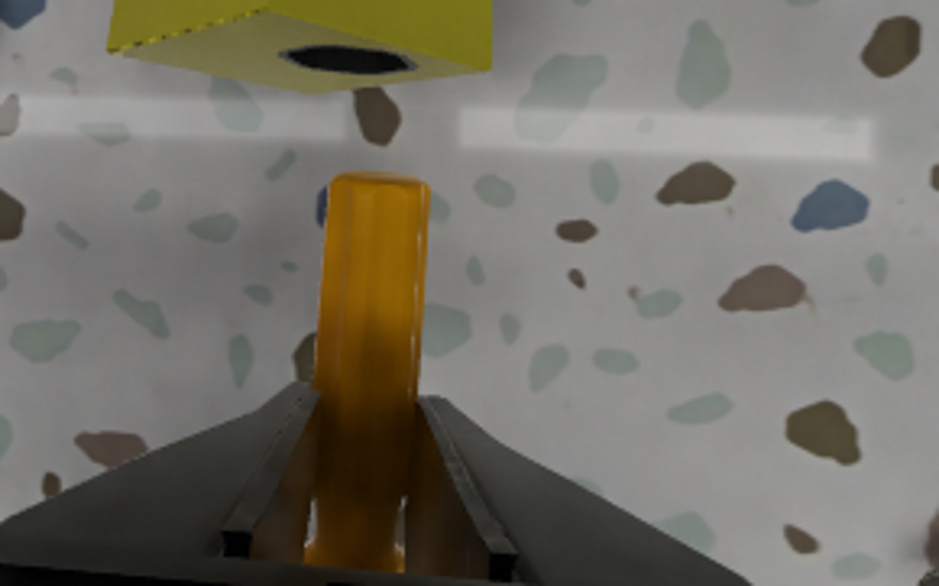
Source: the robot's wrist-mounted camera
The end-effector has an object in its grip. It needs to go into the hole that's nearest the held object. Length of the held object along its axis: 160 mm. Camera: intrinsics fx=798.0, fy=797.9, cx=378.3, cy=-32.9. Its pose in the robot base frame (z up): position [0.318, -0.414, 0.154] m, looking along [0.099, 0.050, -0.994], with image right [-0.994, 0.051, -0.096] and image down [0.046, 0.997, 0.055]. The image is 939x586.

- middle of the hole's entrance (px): (348, 61)
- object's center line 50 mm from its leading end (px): (358, 481)
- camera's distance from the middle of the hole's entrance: 14.4 cm
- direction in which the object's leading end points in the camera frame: [0.07, -0.99, 0.14]
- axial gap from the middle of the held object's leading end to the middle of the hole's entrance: 19 mm
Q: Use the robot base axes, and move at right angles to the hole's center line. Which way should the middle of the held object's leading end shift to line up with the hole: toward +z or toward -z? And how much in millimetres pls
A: Hard to tell from this view: somewhere between 6 mm -z and 5 mm +z. A closer look or another angle would help.
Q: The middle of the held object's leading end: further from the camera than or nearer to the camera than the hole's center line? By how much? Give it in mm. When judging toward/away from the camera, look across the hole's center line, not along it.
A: Hard to tell from this view: somewhere between 4 mm nearer and 9 mm further. I'd look again from closer, or from another side.
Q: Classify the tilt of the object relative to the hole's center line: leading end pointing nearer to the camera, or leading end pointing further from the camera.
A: nearer
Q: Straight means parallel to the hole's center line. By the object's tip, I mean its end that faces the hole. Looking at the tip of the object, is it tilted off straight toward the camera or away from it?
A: Toward
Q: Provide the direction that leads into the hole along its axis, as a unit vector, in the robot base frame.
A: [-0.08, -0.92, -0.37]
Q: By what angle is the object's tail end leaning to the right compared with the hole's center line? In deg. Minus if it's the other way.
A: 0
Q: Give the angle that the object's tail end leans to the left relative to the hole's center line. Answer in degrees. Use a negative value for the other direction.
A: 0
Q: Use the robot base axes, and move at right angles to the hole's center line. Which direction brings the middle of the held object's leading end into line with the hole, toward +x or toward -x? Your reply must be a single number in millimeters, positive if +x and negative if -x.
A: 7
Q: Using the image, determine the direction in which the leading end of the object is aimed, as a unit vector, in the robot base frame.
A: [-0.11, -0.97, -0.20]
